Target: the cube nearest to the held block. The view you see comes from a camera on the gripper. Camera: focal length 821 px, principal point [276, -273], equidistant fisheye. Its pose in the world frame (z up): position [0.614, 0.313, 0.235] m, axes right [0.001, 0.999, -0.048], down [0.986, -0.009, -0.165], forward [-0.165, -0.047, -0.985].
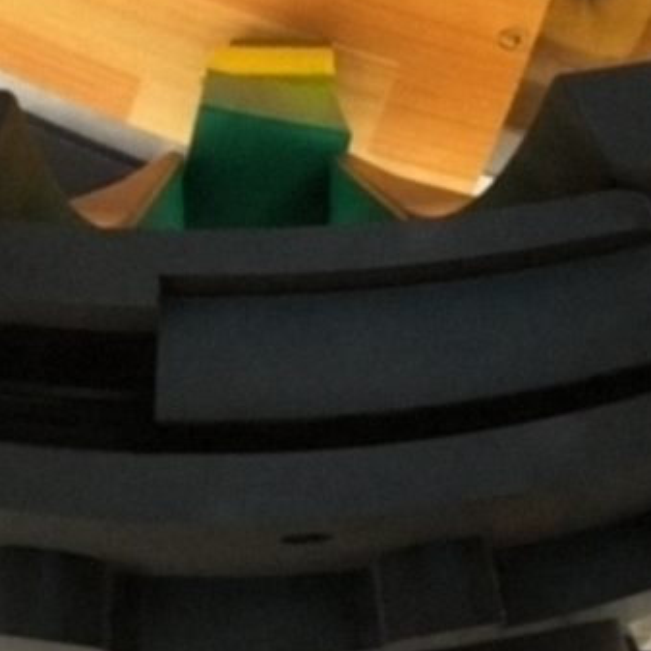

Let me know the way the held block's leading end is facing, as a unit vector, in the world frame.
[0.00, -0.09, -1.00]
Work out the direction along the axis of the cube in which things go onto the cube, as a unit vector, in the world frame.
[0.00, 0.00, -1.00]
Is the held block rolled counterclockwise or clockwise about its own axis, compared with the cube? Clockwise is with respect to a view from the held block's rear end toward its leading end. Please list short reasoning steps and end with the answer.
Across its leading end, its midline runs from [192, 126] to [321, 151]
Matched to the cube, that would run from [191, 139] to [323, 138]
So it's rolled about 12° clockwise
Answer: clockwise
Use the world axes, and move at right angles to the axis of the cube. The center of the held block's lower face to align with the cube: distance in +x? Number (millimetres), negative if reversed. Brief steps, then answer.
Move right ≈ 1.8 mm, along [0.19, 0.98, 0.00]
Move away from the camera ≈ -0.6 mm, along [0.98, -0.19, 0.00]
x: 1.8 × 0.19 + -0.6 × 0.98 = -0.2 mm
Answer: -0.2
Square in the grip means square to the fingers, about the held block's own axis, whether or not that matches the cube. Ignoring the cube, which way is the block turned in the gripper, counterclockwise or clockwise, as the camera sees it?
It's turned clockwise in the gripper.
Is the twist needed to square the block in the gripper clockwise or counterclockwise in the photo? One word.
counterclockwise
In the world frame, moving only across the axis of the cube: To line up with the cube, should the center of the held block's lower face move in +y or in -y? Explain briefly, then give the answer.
Move right ≈ 1.8 mm, along [0.19, 0.98, 0.00]
Move away from the camera ≈ -0.6 mm, along [0.98, -0.19, 0.00]
y: 1.8 × 0.98 + -0.6 × -0.19 = 1.9 mm
Answer: +y
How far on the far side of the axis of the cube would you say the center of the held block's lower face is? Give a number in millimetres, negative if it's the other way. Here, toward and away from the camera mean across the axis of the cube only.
0.6
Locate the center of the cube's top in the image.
[266, 136]
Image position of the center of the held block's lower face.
[257, 140]
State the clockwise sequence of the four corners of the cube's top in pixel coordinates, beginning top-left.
[198, 72], [334, 74], [333, 196], [200, 193]
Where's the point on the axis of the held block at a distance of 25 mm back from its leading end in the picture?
[259, 181]
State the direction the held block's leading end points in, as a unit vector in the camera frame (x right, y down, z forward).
[-0.04, 0.17, 0.99]
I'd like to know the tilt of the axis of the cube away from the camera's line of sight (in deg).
19°
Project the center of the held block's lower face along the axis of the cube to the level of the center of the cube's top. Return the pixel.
[257, 137]
